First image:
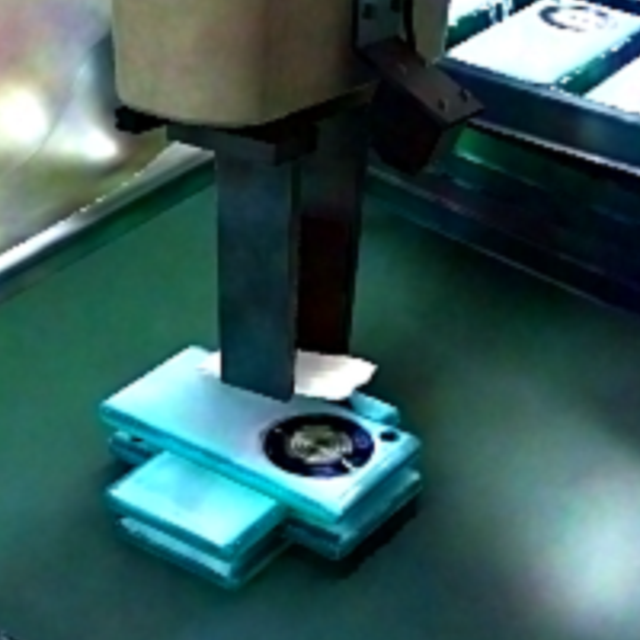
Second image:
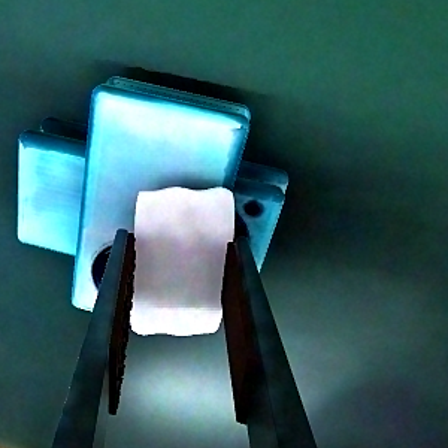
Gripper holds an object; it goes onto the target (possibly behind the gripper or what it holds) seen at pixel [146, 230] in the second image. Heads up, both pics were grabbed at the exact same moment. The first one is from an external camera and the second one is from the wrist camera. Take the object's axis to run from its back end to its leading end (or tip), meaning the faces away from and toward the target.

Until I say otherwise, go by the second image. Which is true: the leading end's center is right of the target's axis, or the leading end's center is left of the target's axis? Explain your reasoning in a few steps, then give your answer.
Leading end at (181, 261), target at (146, 230)
Gap along the axis ≈ 11.0 mm
Pushed straight on, it lands at (185, 242)
Its miss has a component of 40.9 px right
Scale that way ≈ 2.61 px/mm
Offset = 40.9 / 2.61 = 15.7 mm
Answer: Right
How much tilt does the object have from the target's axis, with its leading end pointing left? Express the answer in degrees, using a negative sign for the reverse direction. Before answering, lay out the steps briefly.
Leading end at (181, 261)
10 mm back along its center line: (182, 279)
If it were straight, that would be at (177, 281)
The difference has a component of 3.8 px right
At about 2.97 px/mm, that's 3.8 / 2.97 = 1.3 mm
Its back end leans asin(1.3 / 10) = 7° that way, so its leading end points left
Answer: 7
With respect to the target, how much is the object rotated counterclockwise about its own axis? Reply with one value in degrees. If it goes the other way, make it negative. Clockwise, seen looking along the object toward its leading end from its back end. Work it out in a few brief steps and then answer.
Across its leading end, its midline runs from (133, 258) to (229, 265)
Matched to the target, that would run from (134, 254) to (228, 269)
So it's rolled about 6° counterclockwise
Answer: 6
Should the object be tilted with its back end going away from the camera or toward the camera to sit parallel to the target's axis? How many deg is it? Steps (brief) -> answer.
Leading end at (181, 261)
10 mm back along its center line: (182, 279)
If it were straight, that would be at (177, 281)
The difference has a component of 3.2 px toward the camera
At about 2.25 px/mm, that's 3.2 / 2.25 = 1.4 mm
Its back end leans asin(1.4 / 10) = 8° that way, so its leading end points away from the camera
Answer: Away, 8 degrees
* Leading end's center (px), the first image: (287, 374)
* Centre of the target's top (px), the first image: (259, 419)
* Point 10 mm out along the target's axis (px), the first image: (258, 394)
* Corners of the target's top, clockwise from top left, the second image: (92, 90), (248, 125), (188, 340), (71, 308)
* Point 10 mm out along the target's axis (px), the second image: (140, 247)
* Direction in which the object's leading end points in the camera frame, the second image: [0.03, -0.31, 0.95]
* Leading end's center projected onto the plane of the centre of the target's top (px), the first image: (288, 401)
